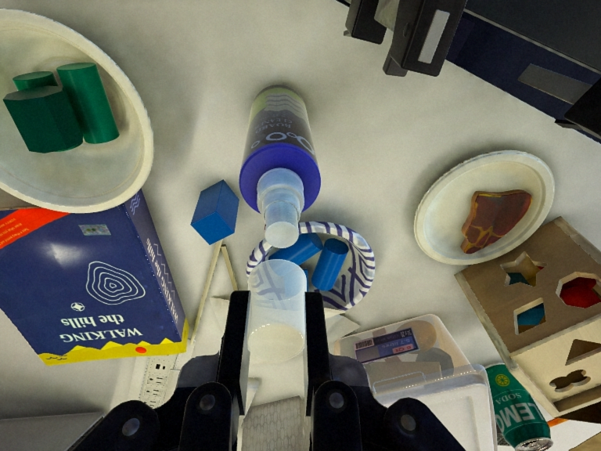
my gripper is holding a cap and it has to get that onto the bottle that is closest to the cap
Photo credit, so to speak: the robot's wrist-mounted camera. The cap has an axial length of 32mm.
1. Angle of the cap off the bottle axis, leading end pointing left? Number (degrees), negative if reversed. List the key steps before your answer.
Leading end at [277, 281]
30 mm back along its center line: [276, 340]
If it were straight, that would be at [277, 341]
The difference has a component of 1.6 px left
At about 2.83 px/mm, that's 1.6 / 2.83 = 0.6 mm
Its rear end leans asin(0.6 / 30) = 1° that way, so its leading end points right
=> -1

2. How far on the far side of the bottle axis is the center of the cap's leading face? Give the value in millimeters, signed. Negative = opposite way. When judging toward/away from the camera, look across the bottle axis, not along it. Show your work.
Leading end at [277, 281], bottle at [281, 235]
Gap along the axis ≈ 33.4 mm
Pushed straight on, it lands at [277, 233]
Its miss has a component of 2.5 px closer to the camera
Scale that way ≈ 1.58 px/mm
Offset = 2.5 / 1.58 = 1.6 mm
=> -1.6

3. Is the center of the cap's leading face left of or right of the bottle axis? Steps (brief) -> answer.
Leading end at [277, 281], bottle at [281, 235]
Gap along the axis ≈ 33.4 mm
Pushed straight on, it lands at [277, 233]
Its miss has a component of 4.3 px left
Scale that way ≈ 2.0 px/mm
Offset = 4.3 / 2.0 = 2.2 mm
=> Left

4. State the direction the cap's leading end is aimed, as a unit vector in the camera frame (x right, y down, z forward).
[-0.04, -0.57, 0.82]
